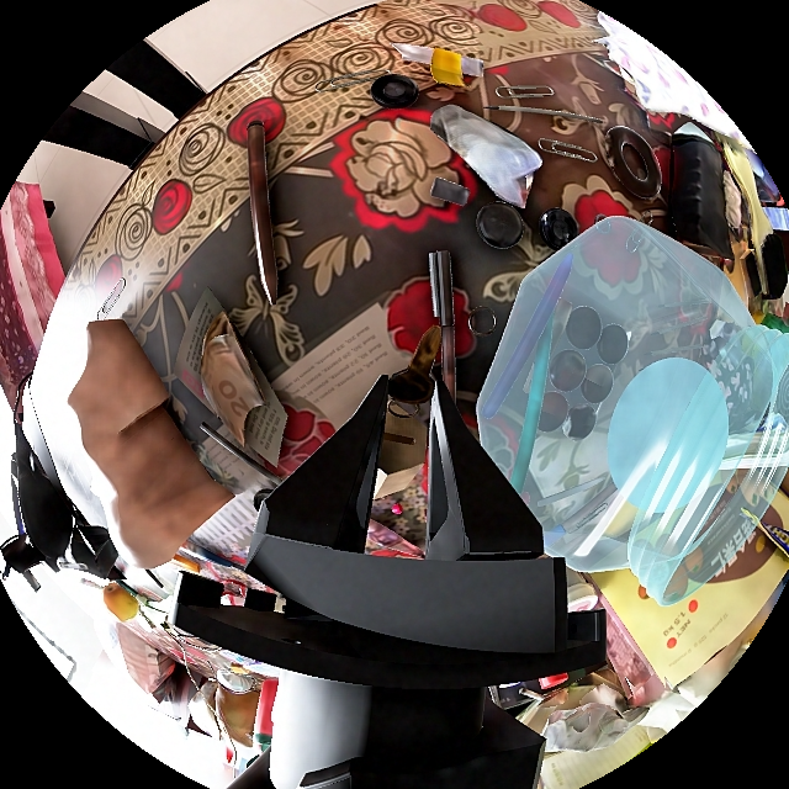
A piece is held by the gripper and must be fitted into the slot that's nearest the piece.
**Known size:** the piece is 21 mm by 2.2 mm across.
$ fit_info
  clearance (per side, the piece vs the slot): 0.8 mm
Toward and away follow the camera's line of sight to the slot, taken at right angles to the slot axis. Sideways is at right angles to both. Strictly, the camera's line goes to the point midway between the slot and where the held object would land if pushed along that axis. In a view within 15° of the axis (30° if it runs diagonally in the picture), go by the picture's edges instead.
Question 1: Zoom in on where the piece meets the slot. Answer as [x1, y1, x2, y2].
[310, 270, 490, 450]
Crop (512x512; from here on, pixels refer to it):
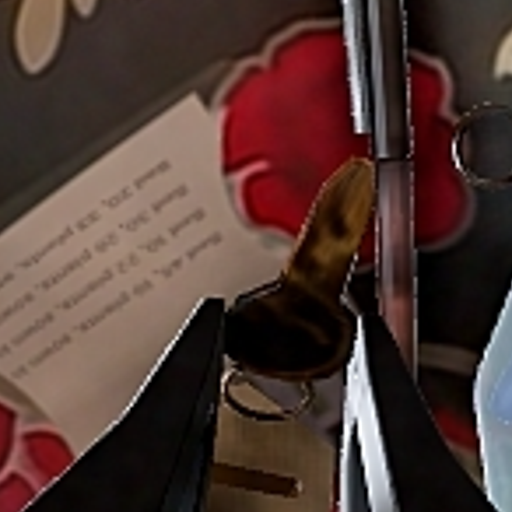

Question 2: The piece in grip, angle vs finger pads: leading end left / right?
Left

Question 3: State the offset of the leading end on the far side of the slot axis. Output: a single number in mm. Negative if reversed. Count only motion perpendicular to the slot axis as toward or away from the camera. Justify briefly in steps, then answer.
Leading end at (255, 417), slot at (235, 476)
Gap along the axis ≈ 0.5 mm
Pushed straight in, it lands at (255, 419)
Its miss has a component of 60.3 px away from the camera
Scale that way ≈ 5.16 px/mm
Offset = 60.3 / 5.16 = 11.7 mm
Answer: 11.7

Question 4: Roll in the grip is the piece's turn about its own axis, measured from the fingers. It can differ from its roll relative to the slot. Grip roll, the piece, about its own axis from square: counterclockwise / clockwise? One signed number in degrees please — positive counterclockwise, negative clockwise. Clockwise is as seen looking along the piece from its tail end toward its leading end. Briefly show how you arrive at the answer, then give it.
Across its leading end, its midline runs from (229, 411) to (282, 423)
Square in the fingers, that would run from (228, 412) to (282, 423)
So it's rolled about 1° clockwise
Answer: -1

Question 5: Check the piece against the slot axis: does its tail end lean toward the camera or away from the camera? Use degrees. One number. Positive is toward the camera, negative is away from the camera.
-1

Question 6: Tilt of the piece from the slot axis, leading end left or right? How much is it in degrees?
Right, 1°

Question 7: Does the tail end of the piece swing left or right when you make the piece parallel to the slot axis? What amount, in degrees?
Right, 1°

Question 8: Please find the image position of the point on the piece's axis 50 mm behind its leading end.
(349, 193)

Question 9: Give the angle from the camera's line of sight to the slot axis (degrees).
31°

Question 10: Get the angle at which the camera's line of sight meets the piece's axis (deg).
36°

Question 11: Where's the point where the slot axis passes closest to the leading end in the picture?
(235, 474)
